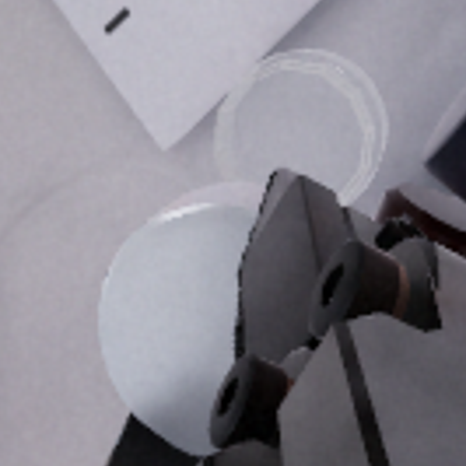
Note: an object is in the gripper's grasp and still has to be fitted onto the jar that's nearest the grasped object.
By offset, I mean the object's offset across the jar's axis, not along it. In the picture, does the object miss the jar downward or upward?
It misses downward in the picture.
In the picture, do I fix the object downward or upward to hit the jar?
Fix it upward in the picture.
